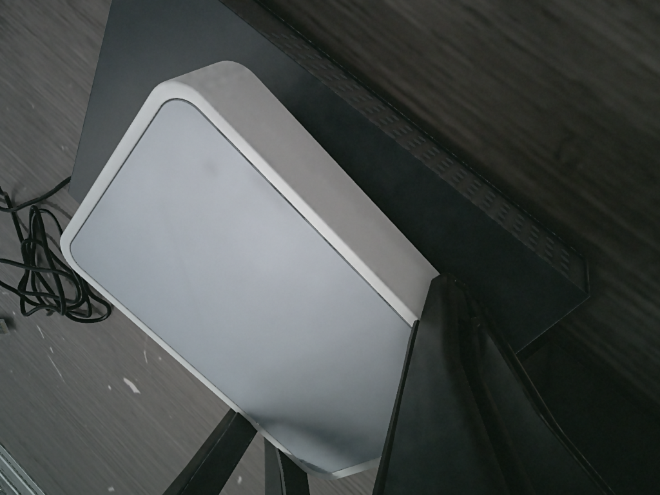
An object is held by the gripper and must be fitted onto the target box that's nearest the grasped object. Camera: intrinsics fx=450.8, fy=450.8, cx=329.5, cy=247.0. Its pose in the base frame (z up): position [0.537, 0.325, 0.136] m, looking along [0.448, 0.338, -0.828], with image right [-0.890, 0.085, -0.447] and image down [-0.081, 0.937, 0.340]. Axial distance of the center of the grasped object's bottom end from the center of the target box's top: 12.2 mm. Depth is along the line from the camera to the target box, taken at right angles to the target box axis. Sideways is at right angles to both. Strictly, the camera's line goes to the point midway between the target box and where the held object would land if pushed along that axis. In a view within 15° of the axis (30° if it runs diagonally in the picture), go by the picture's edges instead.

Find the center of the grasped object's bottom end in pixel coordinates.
[297, 278]
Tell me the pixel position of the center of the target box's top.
[258, 230]
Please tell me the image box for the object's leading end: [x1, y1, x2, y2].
[109, 43, 517, 426]
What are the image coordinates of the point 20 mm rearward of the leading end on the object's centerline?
[267, 324]
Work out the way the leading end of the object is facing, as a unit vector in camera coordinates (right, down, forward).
[0.31, -0.51, 0.80]
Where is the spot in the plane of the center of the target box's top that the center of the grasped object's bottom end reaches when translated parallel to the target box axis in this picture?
[317, 262]
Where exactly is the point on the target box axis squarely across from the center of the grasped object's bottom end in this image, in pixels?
[234, 243]
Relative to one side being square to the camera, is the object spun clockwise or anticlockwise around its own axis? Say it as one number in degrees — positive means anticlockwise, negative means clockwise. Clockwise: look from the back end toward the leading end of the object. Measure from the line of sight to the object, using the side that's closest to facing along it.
-16
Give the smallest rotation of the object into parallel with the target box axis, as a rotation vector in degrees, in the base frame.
[10, 7, 0]
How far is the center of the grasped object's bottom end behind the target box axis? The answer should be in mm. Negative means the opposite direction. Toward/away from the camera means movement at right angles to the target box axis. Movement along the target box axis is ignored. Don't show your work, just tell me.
-13
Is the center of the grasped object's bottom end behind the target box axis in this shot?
No
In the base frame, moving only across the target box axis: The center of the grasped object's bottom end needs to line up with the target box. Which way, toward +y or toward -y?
-y
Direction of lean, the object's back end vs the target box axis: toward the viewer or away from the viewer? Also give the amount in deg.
Toward, 1 degree
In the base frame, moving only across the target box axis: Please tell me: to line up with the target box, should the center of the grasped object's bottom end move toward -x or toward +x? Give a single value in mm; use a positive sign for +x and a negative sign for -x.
+21
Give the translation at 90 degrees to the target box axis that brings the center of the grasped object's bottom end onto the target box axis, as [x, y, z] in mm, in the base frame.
[20.5, -8.7, 0.0]
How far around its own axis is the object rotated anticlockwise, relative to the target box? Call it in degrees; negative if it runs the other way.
-14
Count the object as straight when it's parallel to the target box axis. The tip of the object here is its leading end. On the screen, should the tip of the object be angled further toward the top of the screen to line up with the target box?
No
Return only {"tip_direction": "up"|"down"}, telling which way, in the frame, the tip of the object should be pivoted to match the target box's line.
{"tip_direction": "down"}
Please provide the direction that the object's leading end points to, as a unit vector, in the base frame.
[0.13, -0.18, -0.98]
